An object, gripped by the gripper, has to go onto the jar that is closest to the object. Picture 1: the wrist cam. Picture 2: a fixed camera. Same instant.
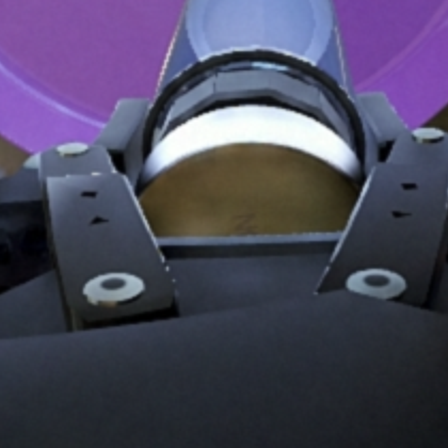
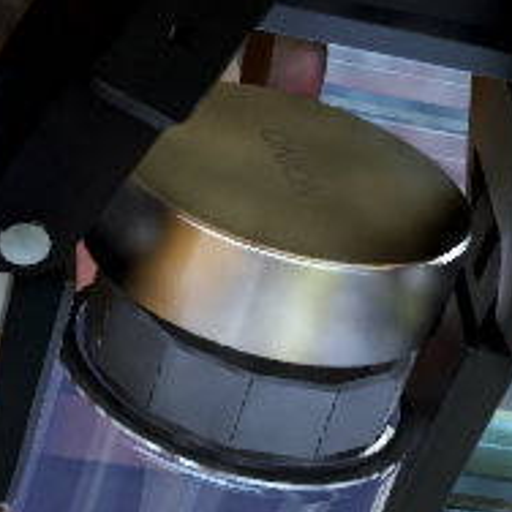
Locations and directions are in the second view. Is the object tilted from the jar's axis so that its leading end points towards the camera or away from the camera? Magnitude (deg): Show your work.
Leading end at (260, 261)
10 mm back along its center line: (284, 185)
If it were straight, that would be at (286, 186)
The difference has a component of 0.2 px towards the camera
At about 3.67 px/mm, that's 0.2 / 3.67 = 0.1 mm
Its back end leans asin(0.1 / 10) = 1° that way, so its leading end points away from the camera
Answer: Away, 1 deg
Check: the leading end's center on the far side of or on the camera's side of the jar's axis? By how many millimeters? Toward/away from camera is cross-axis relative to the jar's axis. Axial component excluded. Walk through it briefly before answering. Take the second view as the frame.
The second view: leading end at (260, 261), jar at (261, 295)
The first view: leading end at (252, 212), jar at (252, 182)
Let g be the gap along the axis, d the offset away from the second view's camera, and s the offset to the right in the second view
s ≈ -1.4 mm
In the second view it looks 3.8 mm out along the axis: 0.89 g + 0.46 d = 3.8
In the first view it looks 5.5 mm out along the axis: 0.51 g + 0.84 d - 0.19 s = 5.5
Solving: g = 1.5 mm, d = 5.3 mm
Answer: Far side, 5.3 mm
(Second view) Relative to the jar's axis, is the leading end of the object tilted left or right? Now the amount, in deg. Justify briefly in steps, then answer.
Leading end at (260, 261)
10 mm back along its center line: (284, 185)
If it were straight, that would be at (286, 186)
The difference has a component of 1.3 px left
At about 8.87 px/mm, that's 1.3 / 8.87 = 0.1 mm
Its back end leans asin(0.1 / 10) = 1° that way, so its leading end points right
Answer: Right, 1 deg
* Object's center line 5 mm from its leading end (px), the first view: (251, 227)
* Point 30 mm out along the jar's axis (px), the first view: (247, 283)
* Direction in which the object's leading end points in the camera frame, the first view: [0.06, -0.33, 0.94]
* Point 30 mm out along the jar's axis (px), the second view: (343, 58)
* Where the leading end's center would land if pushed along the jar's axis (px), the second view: (257, 271)
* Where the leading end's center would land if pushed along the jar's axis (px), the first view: (252, 207)
